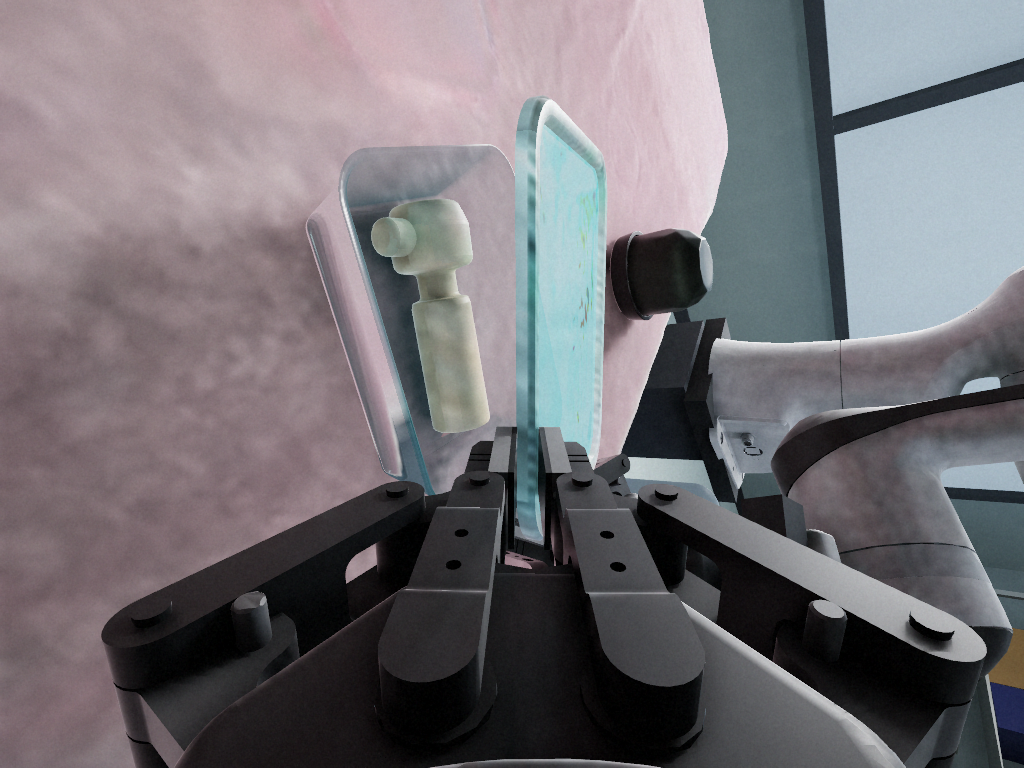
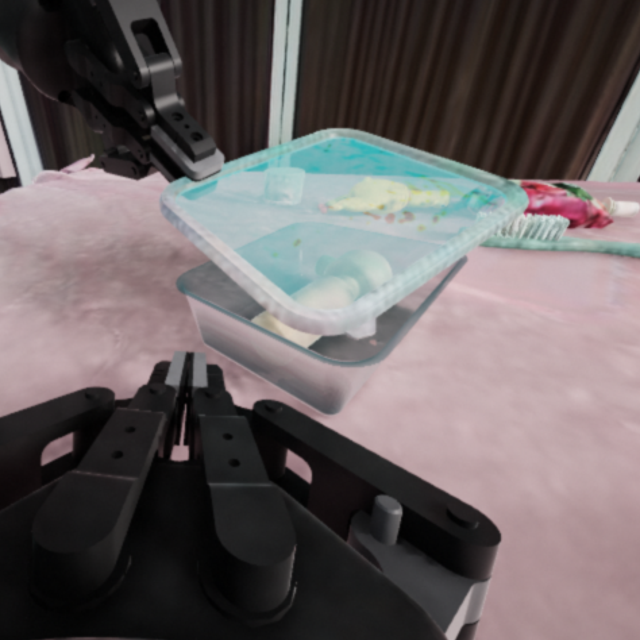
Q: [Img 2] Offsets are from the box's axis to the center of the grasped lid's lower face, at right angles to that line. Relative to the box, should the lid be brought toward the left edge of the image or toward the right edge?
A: It should be brought toward the left edge.

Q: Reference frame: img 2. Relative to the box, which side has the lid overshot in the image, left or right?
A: Right

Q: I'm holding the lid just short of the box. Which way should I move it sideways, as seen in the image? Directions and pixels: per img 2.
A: Left.

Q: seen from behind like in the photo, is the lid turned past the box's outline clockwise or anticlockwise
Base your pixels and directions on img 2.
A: clockwise

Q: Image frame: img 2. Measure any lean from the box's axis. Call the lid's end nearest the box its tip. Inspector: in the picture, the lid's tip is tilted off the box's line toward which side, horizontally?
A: Left

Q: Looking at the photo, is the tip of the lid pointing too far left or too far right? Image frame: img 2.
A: It's pointing too far left.

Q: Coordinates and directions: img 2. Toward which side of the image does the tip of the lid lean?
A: Left

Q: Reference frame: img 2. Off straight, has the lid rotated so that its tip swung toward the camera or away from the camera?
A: Away from the camera

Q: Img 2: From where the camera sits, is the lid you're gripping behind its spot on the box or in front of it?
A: In front
